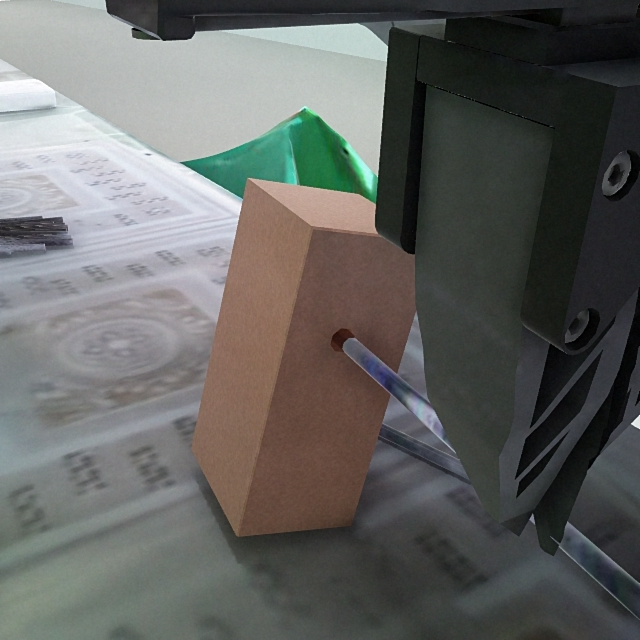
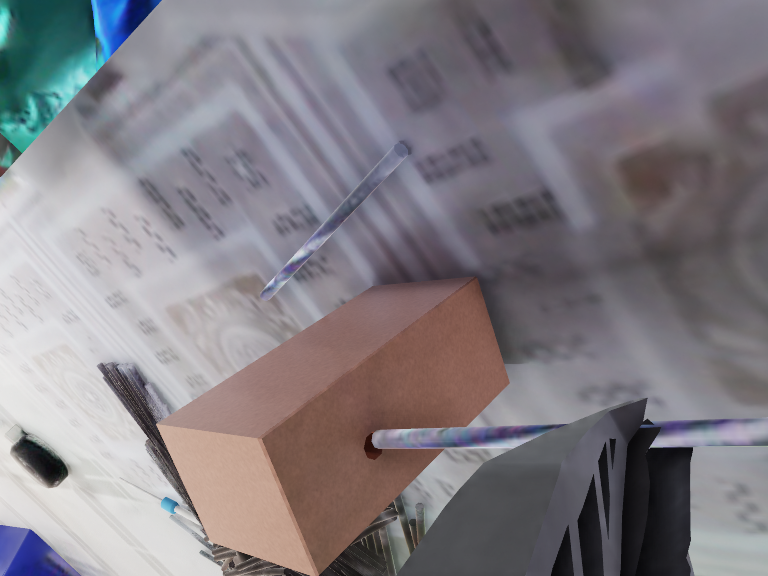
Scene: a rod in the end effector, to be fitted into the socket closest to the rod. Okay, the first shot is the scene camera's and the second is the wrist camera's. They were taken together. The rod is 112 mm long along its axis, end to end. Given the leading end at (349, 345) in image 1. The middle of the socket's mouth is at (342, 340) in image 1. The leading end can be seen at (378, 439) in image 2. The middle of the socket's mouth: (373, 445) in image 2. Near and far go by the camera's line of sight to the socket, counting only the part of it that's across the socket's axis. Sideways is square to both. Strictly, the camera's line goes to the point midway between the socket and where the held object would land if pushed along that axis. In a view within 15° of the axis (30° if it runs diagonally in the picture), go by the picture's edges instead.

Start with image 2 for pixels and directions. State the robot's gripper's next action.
Swing the rod's back end 5 degrees down in the image, pivoting on its leading end. Move the rod 2 mm down in the image. Then push it straight in.
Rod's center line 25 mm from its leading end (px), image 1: (404, 393)
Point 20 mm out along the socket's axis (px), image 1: (379, 375)
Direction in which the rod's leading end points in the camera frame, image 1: [-0.50, -0.44, 0.75]
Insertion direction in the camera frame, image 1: [-0.42, -0.41, 0.81]
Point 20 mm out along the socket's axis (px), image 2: (433, 453)
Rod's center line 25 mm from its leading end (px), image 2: (454, 437)
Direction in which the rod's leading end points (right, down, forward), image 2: [-0.71, 0.16, 0.69]
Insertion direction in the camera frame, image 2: [-0.72, 0.06, 0.69]
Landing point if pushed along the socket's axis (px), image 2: (373, 438)
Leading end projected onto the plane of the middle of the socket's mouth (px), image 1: (347, 342)

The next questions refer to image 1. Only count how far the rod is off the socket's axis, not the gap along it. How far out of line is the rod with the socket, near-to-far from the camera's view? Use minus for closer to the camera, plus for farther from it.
+2 mm

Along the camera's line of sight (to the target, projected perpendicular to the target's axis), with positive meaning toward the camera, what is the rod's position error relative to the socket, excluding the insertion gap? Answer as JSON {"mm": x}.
{"mm": -2}
